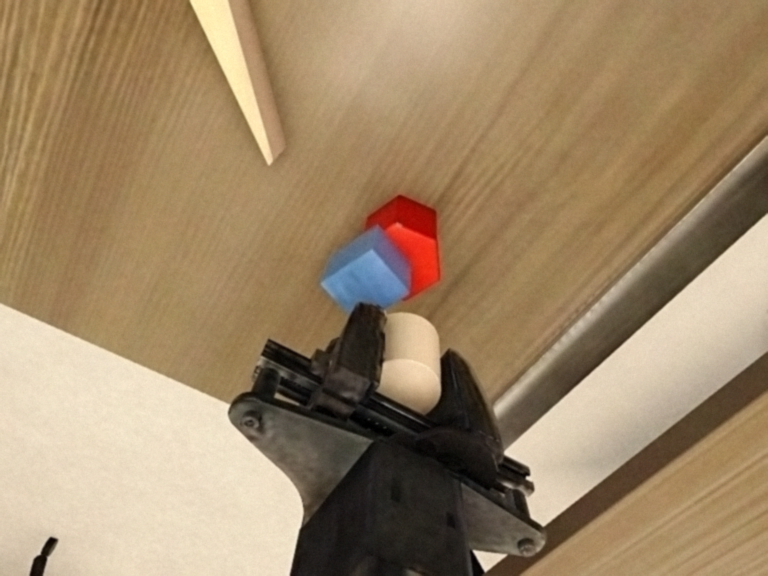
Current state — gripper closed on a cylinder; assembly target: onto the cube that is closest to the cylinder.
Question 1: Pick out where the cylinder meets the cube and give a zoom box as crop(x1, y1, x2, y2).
crop(250, 200, 500, 450)
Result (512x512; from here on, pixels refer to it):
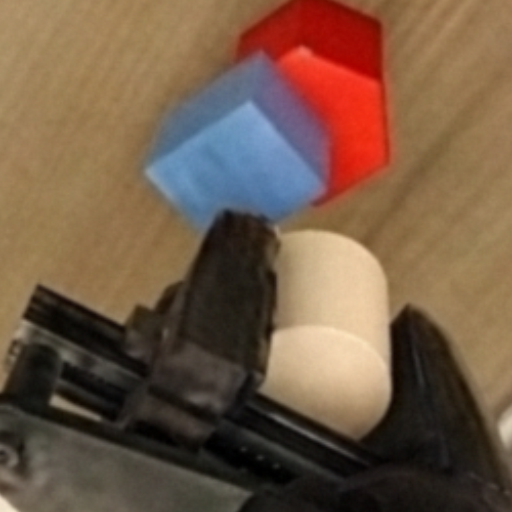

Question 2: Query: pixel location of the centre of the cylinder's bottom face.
(311, 291)

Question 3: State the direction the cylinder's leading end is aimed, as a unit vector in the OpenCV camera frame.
[0.07, -0.51, 0.86]

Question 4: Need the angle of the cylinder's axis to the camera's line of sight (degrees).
36.7°

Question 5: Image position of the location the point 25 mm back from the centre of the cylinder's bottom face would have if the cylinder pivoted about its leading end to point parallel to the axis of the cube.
(306, 374)

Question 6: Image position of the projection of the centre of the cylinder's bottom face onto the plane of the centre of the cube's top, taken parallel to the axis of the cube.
(316, 215)

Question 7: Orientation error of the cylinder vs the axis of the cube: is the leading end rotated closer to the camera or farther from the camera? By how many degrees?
closer, 0.9°

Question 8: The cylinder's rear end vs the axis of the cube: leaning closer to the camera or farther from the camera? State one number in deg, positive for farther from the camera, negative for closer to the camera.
0.9

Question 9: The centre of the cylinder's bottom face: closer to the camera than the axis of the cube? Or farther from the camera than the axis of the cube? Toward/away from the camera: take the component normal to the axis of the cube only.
farther

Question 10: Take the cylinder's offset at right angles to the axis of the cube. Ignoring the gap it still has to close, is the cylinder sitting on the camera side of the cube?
No

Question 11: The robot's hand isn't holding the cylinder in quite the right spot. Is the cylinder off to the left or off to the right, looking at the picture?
It's off to the right.

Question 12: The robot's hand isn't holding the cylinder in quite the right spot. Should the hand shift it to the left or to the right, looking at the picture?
It should shift it to the left.
